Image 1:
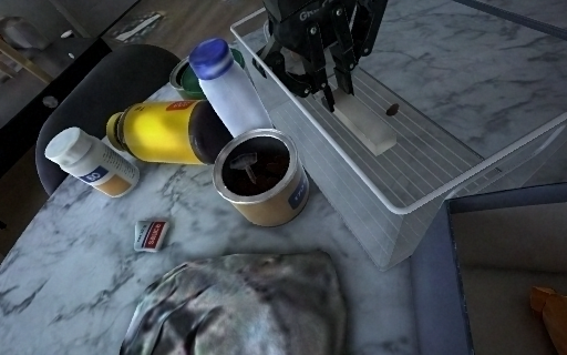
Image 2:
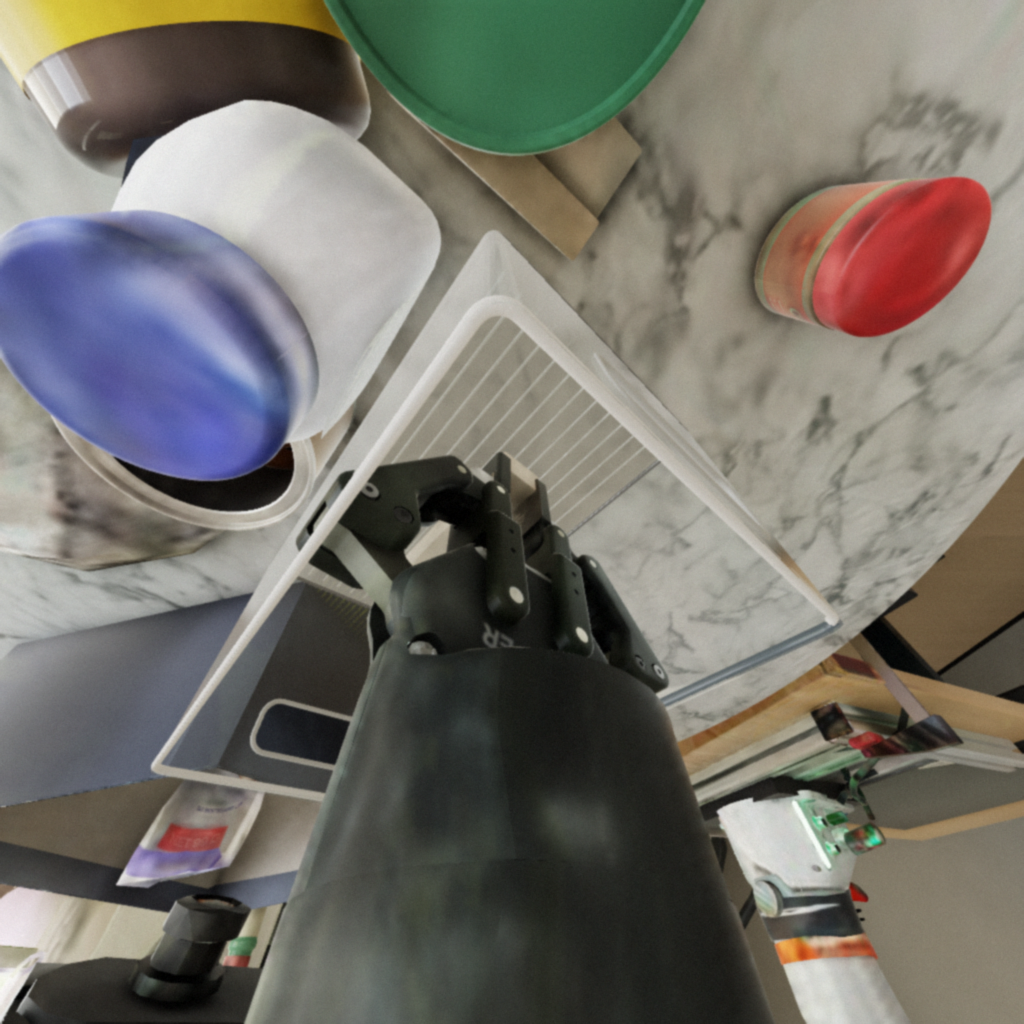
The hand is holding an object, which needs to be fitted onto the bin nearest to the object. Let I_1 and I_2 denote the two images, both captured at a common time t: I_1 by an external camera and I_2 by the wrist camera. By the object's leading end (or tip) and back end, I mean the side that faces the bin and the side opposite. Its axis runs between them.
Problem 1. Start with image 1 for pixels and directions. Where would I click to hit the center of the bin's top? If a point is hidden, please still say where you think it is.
[363, 140]

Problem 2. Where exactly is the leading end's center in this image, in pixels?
[358, 123]

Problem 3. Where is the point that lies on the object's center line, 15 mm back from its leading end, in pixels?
[356, 114]

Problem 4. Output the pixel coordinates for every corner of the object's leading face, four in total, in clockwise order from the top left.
[327, 107], [343, 96], [396, 144], [376, 156]

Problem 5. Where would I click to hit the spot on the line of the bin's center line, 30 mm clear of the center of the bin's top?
[362, 122]

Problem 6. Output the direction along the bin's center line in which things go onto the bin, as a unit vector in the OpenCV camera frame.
[0.26, 0.52, 0.81]

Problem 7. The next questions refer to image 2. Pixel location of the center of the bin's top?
[458, 507]

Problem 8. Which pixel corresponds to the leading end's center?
[467, 519]

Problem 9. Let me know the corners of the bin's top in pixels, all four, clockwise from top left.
[491, 222], [695, 433], [442, 638], [266, 567]

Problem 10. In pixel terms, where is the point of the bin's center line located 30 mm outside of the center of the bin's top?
[454, 540]

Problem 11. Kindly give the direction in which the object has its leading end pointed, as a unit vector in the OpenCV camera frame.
[0.00, -0.57, 0.82]

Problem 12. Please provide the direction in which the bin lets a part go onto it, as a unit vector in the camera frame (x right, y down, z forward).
[-0.04, -0.63, 0.78]

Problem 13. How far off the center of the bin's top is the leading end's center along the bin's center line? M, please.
0.0194 m

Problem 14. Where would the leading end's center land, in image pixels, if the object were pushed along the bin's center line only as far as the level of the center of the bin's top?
[468, 498]

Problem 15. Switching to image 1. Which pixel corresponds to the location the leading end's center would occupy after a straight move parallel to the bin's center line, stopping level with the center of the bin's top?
[358, 135]

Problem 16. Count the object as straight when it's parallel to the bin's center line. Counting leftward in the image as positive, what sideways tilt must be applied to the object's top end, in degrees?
-5°

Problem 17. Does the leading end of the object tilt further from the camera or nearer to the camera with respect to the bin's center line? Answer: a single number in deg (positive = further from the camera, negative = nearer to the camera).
1

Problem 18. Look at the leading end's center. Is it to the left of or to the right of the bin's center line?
Left

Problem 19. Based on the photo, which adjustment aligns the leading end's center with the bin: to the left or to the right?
Right

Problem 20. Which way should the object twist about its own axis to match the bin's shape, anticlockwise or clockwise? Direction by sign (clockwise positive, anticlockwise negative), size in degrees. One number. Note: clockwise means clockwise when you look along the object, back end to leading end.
-1

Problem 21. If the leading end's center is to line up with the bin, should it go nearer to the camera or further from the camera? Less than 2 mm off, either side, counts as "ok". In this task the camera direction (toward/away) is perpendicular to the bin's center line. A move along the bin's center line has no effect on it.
Nearer

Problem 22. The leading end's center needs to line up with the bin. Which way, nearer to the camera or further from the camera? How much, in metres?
Nearer, 0.0084 m
